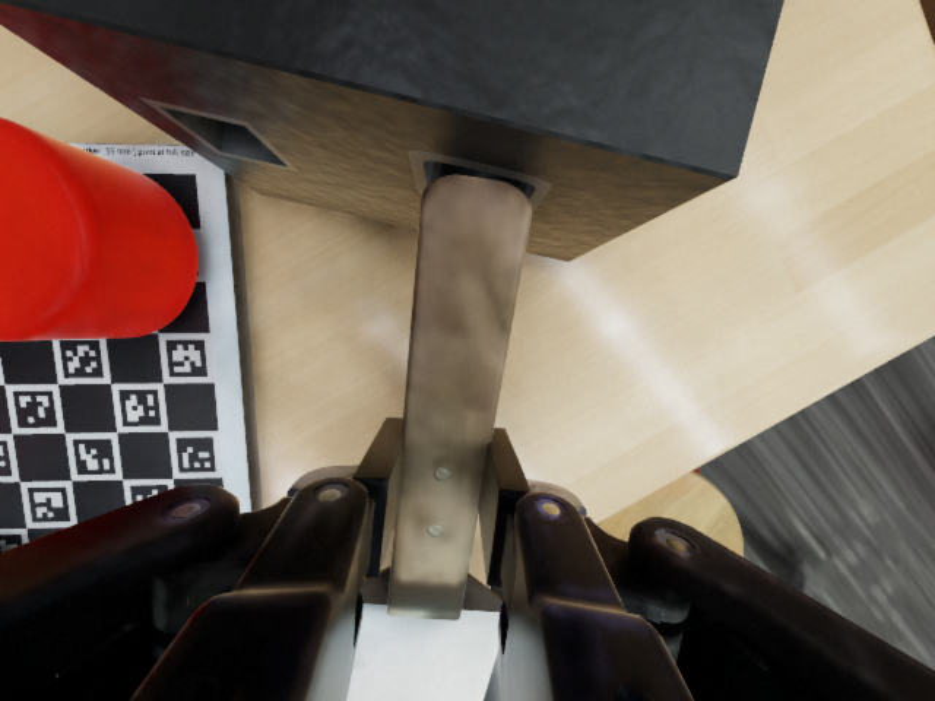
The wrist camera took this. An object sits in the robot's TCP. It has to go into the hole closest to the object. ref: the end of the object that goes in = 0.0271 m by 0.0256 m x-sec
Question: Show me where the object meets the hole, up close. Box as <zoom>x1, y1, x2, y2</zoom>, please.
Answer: <zoom>250, 0, 740, 490</zoom>
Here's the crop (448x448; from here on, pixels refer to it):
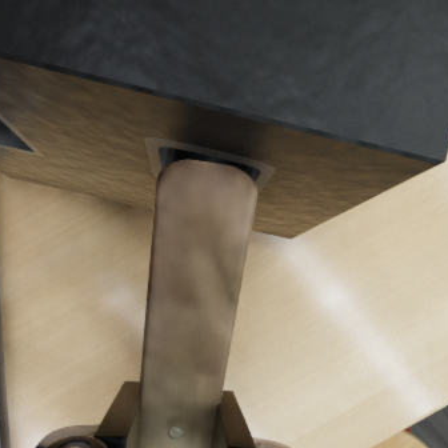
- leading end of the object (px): (207, 178)
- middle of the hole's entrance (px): (206, 179)
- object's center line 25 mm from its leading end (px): (196, 266)
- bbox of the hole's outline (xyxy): [159, 147, 258, 200]
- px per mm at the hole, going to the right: 3.4
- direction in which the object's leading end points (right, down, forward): [0.12, -0.99, -0.10]
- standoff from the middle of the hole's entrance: 1 mm
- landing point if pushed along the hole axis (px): (208, 173)

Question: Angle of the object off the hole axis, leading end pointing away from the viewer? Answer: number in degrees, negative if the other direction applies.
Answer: -0.5

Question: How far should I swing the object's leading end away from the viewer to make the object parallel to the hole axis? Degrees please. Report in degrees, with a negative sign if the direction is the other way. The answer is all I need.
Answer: +0.5

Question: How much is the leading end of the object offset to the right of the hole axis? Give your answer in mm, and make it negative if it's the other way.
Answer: 0

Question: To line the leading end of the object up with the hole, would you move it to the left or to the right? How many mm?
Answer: 0 mm

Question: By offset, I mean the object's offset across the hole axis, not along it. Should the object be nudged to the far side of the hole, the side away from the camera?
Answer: Yes

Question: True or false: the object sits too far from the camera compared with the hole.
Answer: False

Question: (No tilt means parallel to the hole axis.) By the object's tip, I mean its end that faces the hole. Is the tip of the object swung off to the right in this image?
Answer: No.

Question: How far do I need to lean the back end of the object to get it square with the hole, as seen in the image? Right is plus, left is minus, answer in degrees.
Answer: -4.2°
